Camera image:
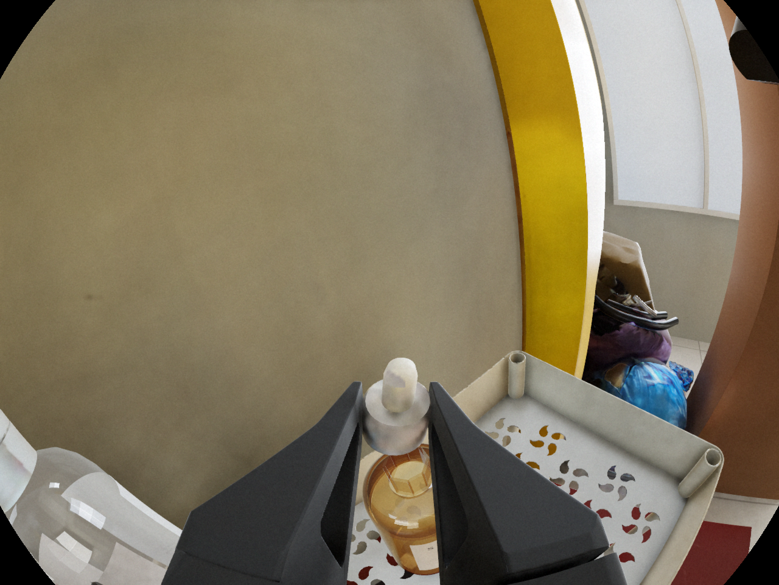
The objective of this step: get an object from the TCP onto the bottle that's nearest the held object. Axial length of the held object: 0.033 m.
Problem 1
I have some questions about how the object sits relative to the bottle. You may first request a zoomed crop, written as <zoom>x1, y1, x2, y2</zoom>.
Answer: <zoom>310, 350, 490, 530</zoom>
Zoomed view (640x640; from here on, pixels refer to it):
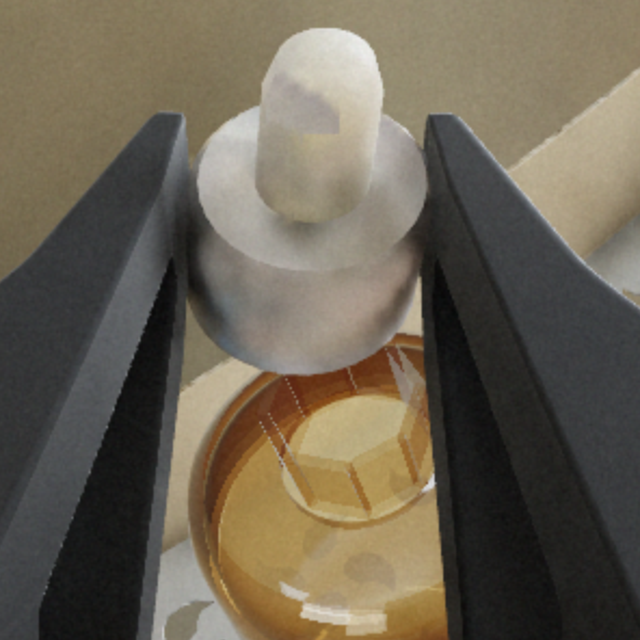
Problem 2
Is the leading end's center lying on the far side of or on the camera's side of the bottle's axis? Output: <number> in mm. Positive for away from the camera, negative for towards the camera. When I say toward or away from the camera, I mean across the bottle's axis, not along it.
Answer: 4.0
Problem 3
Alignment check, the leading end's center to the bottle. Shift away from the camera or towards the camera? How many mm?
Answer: towards, 4.0 mm
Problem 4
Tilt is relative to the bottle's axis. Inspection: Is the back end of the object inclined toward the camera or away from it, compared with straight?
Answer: The back end is inclined 8° toward the camera.
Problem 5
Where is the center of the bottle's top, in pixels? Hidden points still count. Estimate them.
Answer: (341, 399)
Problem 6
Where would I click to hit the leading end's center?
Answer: (301, 276)
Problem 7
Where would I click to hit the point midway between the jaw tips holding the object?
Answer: (305, 158)
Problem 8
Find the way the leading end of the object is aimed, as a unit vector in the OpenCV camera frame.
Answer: [0.01, 0.86, 0.52]
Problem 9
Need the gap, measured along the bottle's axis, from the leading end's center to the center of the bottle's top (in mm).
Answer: 19.3 mm
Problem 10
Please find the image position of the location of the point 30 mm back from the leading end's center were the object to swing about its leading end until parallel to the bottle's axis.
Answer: (228, 70)
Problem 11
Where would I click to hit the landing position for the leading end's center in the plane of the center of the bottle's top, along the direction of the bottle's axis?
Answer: (336, 372)
